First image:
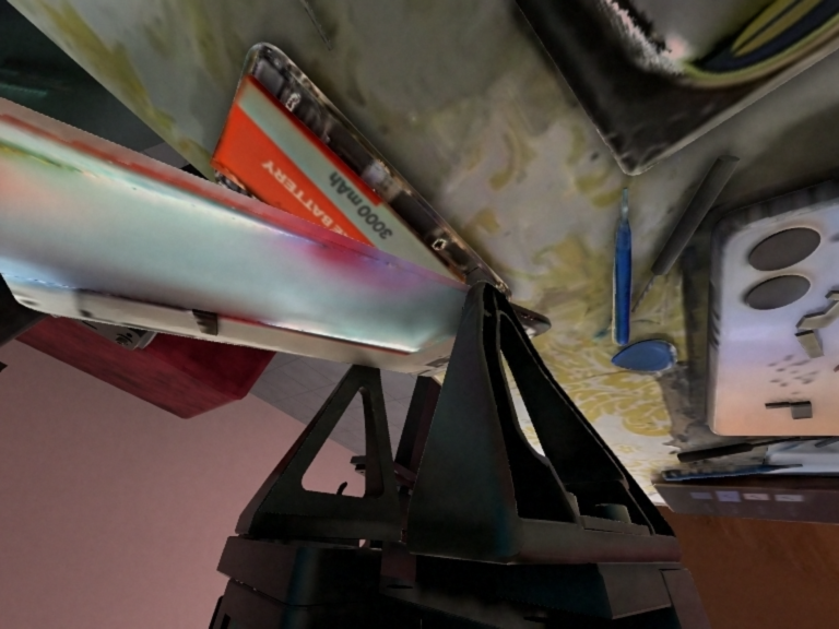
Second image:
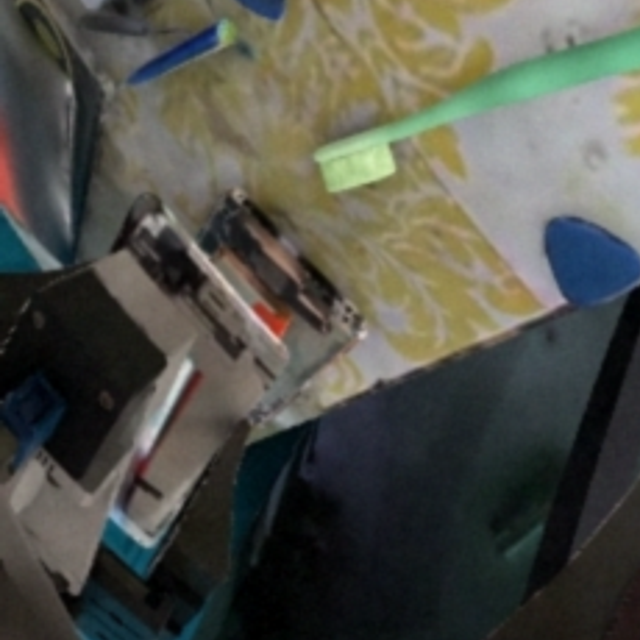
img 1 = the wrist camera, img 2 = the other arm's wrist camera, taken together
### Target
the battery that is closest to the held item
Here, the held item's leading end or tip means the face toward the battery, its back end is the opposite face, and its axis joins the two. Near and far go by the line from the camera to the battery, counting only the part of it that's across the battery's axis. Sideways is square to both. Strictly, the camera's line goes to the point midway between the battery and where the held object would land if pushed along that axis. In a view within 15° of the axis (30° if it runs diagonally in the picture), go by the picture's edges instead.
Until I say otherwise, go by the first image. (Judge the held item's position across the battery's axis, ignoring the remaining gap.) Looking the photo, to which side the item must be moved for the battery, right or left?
Left

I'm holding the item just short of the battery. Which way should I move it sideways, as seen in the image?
Left.

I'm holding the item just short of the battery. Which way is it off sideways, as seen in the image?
Right.

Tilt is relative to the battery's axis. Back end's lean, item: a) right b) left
a
